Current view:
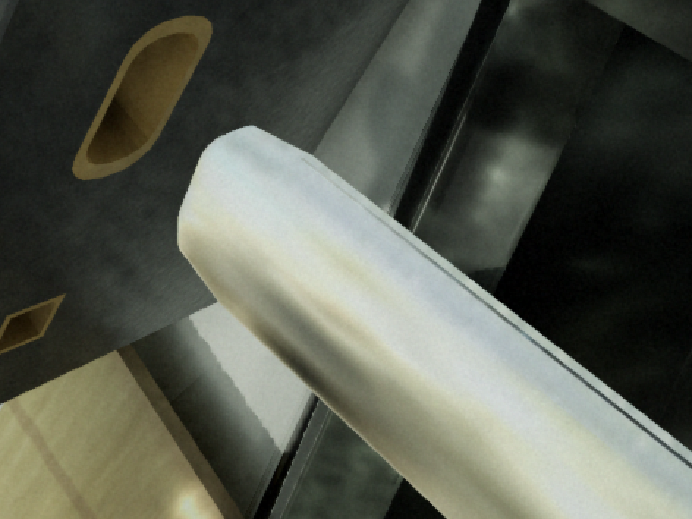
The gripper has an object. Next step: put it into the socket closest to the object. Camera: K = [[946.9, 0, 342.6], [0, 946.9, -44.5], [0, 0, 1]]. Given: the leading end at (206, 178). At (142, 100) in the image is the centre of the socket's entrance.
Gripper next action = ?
Swing the object's rear end 9° to the left and 3° away from the viewer, pivoting on its leading end. Then guide it straight in.
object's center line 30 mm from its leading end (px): (416, 356)
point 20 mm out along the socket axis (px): (245, 223)
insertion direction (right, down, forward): [-0.66, -0.60, 0.46]
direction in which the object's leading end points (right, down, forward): [-0.75, -0.47, 0.46]
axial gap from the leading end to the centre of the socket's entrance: 13 mm
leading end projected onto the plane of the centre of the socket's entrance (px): (141, 101)
